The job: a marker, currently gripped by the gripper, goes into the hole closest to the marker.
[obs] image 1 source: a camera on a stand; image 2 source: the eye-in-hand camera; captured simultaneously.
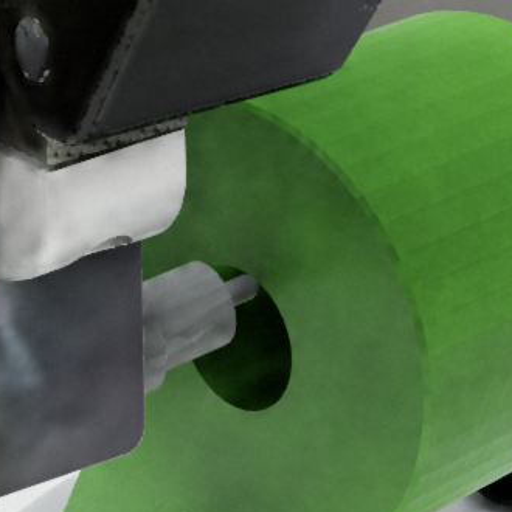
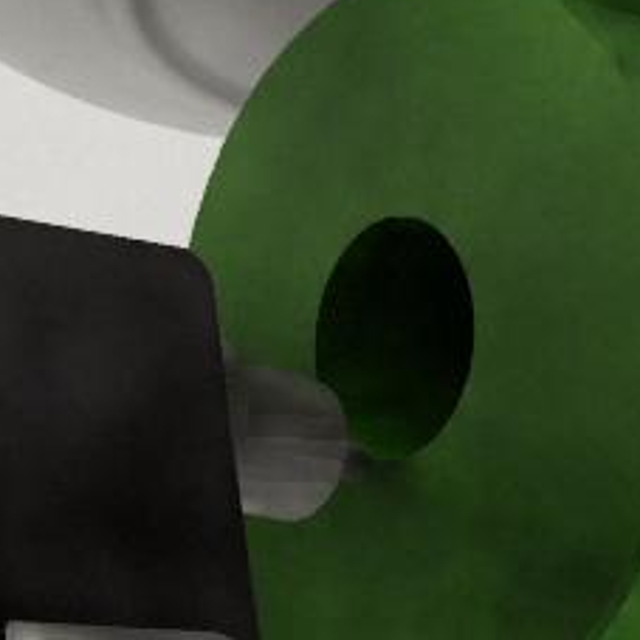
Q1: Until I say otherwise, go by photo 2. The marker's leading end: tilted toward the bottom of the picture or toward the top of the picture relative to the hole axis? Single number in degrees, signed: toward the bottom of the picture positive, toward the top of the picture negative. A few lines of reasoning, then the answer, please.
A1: Leading end at [365, 465]
10 mm back along its center line: [260, 440]
If it were straight, that would be at [251, 457]
The difference has a component of 18.2 px toward the top of the picture
At about 15.21 px/mm, that's 18.2 / 15.21 = 1.2 mm
Its tail end leans asin(1.2 / 10) = 7° that way, so its leading end points toward the bottom of the picture
So: 7
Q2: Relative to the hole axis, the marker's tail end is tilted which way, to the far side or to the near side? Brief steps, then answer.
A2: Leading end at [365, 465]
10 mm back along its center line: [260, 440]
If it were straight, that would be at [251, 457]
The difference has a component of 7.1 px to the near side
At about 9.0 px/mm, that's 7.1 / 9.0 = 0.8 mm
Its tail end leans asin(0.8 / 10) = 5° that way, so its leading end points to the far side
So: Near side
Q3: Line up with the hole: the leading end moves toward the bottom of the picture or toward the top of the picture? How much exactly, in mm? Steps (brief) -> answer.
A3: Leading end at [365, 465], hole at [391, 336]
Gap along the axis ≈ 0.8 mm
Pushed straight in, it lands at [374, 466]
Its miss has a component of 130.3 px toward the bottom of the picture
Scale that way ≈ 14.42 px/mm
Offset = 130.3 / 14.42 = 9.0 mm
So: Up, 9.0 mm
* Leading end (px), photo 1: [256, 283]
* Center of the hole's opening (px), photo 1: [235, 338]
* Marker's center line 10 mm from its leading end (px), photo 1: [182, 314]
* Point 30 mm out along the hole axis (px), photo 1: [30, 427]
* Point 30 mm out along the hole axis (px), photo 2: [25, 294]
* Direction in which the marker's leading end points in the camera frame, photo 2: [0.73, 0.30, 0.61]
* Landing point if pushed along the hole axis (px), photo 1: [261, 280]
